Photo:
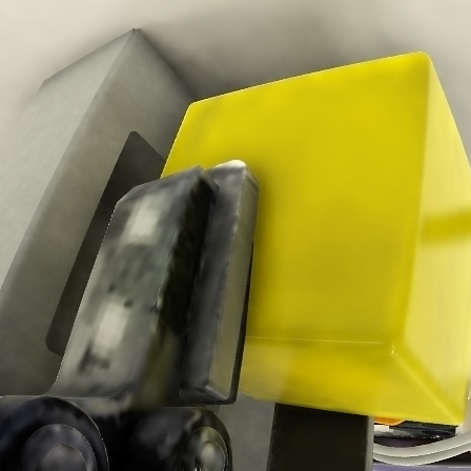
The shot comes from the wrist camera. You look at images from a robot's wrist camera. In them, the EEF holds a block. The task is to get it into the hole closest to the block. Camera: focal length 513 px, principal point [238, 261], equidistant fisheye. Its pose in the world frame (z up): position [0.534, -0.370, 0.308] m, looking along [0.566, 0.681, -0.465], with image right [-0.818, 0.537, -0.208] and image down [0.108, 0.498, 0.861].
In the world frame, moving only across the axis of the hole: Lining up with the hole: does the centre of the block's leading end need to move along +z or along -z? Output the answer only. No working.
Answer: +z
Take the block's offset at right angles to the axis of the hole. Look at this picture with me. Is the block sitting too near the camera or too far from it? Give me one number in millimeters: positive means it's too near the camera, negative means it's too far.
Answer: -5.4 mm
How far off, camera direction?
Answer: 5.4 mm too far from the camera.
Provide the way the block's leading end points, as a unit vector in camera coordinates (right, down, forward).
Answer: [-0.80, 0.02, 0.59]
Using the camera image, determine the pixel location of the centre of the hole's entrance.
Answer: [173, 287]
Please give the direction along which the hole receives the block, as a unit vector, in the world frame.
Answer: [1.00, 0.00, 0.00]
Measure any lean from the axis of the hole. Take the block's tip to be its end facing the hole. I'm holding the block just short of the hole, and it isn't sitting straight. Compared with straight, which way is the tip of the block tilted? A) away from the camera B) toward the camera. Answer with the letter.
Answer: A
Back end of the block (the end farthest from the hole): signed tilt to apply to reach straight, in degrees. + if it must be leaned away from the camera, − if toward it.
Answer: 2°
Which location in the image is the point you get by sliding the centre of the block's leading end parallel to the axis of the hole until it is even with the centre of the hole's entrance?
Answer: [186, 266]
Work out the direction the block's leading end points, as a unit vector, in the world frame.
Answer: [1.00, -0.02, -0.09]
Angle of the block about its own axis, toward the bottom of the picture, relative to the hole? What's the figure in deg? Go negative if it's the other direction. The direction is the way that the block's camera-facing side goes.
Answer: +4
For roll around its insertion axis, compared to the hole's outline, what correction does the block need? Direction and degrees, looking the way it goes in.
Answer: Clockwise 4°
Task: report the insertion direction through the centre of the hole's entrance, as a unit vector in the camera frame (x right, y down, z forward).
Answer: [-0.82, 0.11, 0.57]
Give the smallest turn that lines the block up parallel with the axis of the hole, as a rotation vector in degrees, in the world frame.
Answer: [0, -5, 1]
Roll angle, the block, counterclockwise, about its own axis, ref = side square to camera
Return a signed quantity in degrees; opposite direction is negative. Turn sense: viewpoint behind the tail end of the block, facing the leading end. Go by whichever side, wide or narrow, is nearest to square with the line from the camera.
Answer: -27
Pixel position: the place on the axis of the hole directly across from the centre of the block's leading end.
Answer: [210, 284]
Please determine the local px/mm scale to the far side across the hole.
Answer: 3.1
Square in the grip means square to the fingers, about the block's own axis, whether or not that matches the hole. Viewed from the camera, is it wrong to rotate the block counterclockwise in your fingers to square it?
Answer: Yes
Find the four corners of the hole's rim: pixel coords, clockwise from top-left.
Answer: [132, 127], [256, 250], [214, 431], [42, 346]
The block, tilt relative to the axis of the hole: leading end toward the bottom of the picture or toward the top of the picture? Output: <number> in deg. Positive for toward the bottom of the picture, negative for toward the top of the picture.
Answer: -5
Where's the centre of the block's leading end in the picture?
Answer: [223, 261]
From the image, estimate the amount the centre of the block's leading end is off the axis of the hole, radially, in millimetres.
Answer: 6.9 mm
